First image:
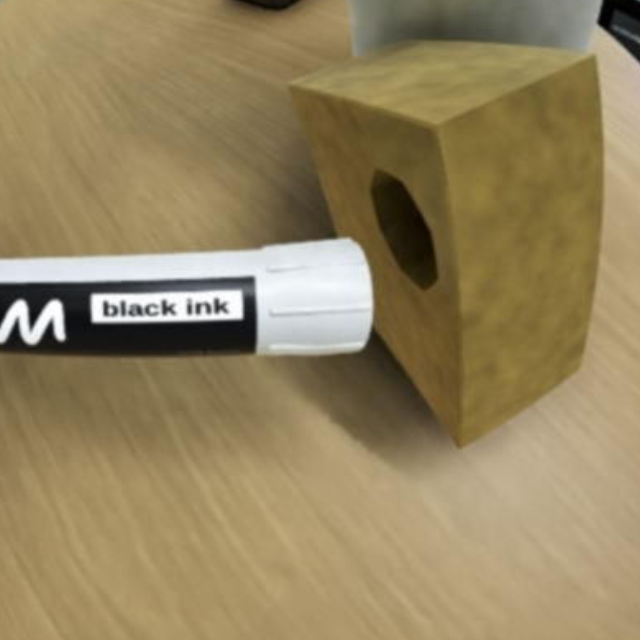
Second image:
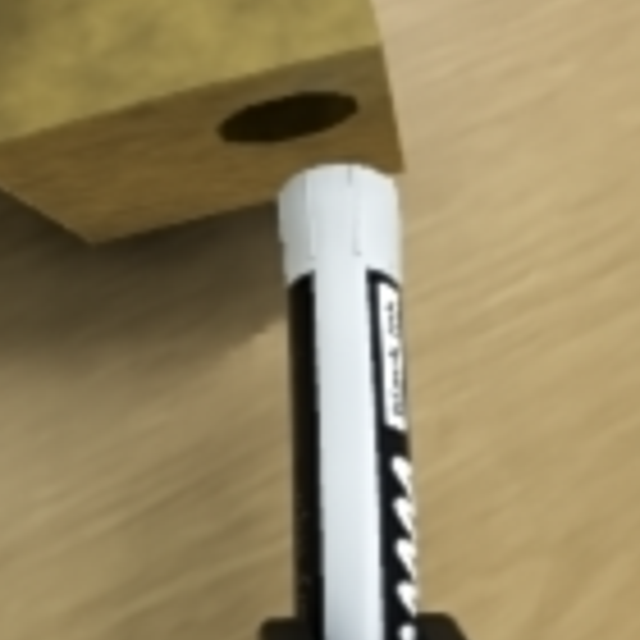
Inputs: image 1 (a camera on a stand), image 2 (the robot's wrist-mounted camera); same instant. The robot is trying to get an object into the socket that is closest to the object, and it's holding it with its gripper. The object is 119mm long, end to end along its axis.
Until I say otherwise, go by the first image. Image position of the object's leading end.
(355, 296)

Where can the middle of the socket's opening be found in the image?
(402, 230)

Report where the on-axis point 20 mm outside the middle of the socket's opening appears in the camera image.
(303, 276)

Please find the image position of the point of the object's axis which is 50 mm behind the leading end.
(65, 306)

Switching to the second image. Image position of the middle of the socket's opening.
(287, 119)

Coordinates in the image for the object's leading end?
(338, 196)

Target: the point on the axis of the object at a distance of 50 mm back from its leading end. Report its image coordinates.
(351, 489)

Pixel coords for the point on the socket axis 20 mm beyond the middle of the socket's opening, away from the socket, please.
(314, 237)

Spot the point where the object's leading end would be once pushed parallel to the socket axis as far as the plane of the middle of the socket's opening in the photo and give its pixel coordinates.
(320, 121)

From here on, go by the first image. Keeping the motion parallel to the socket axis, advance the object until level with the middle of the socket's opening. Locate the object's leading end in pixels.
(419, 264)

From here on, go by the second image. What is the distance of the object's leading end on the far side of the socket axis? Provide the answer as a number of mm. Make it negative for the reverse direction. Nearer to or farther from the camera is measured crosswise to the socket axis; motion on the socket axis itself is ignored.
4.6

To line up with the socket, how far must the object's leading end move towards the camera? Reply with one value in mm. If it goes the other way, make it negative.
4.6

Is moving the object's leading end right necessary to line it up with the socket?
No

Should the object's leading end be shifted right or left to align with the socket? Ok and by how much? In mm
Left, 5.1 mm

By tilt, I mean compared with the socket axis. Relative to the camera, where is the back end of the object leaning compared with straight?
Toward the camera

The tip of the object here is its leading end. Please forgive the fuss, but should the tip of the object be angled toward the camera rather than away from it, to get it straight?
Yes

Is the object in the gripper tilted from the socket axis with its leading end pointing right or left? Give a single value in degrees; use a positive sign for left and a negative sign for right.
-8

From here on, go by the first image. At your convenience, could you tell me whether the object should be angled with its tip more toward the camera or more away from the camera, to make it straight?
Toward

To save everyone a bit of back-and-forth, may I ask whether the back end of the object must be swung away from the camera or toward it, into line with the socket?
Away
